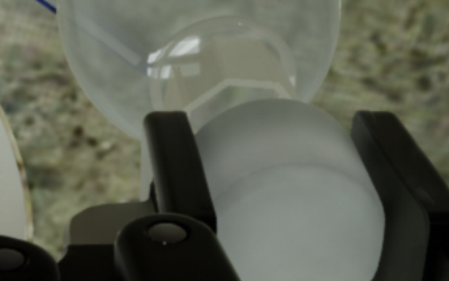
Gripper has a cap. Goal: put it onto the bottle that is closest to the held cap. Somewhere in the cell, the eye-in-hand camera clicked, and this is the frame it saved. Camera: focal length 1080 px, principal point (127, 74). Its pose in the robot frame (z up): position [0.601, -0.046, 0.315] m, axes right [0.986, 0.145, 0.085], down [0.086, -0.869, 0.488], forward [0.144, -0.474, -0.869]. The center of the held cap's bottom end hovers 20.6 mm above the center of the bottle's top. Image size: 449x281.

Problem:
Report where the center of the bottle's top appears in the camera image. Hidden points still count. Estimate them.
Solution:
(240, 135)
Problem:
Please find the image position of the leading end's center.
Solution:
(266, 180)
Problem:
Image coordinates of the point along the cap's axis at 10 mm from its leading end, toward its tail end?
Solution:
(279, 215)
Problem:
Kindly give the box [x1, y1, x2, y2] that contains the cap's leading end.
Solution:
[174, 97, 358, 257]
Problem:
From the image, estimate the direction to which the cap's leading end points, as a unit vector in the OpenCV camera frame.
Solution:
[-0.06, -0.43, 0.90]
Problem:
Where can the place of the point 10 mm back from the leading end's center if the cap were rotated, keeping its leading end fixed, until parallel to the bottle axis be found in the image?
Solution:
(280, 219)
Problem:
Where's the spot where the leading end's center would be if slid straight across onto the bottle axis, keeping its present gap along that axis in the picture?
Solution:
(263, 205)
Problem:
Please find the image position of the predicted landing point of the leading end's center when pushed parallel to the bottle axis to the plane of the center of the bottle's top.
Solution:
(243, 111)
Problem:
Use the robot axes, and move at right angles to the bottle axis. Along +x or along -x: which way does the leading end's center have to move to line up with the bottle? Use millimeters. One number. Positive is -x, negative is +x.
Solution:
-0.5
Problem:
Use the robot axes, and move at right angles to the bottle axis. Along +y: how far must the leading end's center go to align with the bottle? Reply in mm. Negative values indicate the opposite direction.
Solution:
-4.8
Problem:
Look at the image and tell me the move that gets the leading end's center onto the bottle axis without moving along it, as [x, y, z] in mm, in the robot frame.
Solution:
[0.5, -4.8, 0.0]
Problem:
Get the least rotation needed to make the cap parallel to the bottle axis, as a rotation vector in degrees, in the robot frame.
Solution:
[4, 2, 0]
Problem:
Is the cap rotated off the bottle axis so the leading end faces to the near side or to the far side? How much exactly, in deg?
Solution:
4 degrees to the far side
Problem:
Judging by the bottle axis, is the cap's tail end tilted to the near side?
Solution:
Yes
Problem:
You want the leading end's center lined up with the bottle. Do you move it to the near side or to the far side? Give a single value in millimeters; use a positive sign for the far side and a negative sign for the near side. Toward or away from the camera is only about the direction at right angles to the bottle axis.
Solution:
4.4
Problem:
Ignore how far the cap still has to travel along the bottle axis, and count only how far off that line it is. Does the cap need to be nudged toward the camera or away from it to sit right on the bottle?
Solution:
Away from it
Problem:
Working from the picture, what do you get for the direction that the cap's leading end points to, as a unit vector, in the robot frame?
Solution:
[0.03, -0.06, -1.00]
